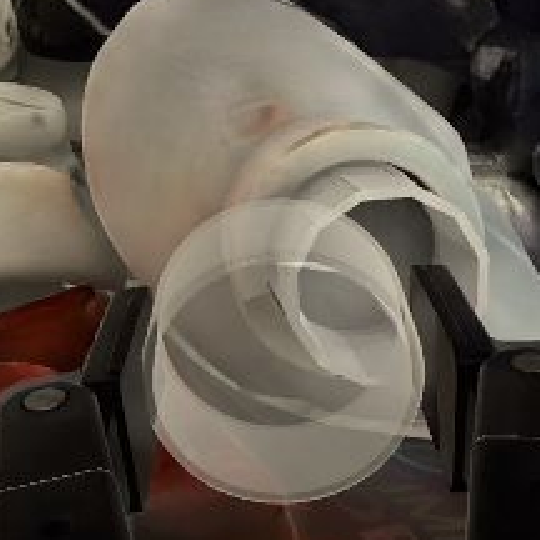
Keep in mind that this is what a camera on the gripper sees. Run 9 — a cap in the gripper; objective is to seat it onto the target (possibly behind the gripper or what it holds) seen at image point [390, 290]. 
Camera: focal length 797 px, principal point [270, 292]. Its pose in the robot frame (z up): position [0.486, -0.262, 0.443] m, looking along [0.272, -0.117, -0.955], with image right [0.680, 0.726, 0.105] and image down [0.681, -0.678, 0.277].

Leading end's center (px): [279, 321]
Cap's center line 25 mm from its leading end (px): [284, 385]
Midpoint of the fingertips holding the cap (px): [280, 319]
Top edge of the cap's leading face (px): [280, 198]
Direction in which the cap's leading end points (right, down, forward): [-0.02, -0.37, 0.93]
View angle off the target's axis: 22°
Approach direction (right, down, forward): [-0.11, -0.28, 0.96]
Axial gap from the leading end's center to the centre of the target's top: 5 mm
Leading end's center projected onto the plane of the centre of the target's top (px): [276, 312]
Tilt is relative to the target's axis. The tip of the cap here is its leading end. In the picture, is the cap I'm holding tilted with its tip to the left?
No
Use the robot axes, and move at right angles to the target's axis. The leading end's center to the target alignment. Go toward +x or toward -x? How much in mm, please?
+x, 12 mm
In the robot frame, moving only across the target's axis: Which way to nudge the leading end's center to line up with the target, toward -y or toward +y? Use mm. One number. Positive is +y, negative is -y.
18
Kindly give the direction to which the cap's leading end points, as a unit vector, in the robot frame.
[-0.01, 0.13, -0.99]
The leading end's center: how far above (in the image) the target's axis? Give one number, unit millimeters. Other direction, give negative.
-4
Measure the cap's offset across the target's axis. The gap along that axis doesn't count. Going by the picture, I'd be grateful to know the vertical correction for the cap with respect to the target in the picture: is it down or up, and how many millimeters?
Up, 4 mm
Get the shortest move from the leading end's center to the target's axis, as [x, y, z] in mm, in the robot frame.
[12.2, 18.4, 0.0]
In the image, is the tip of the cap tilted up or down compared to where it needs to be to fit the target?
up
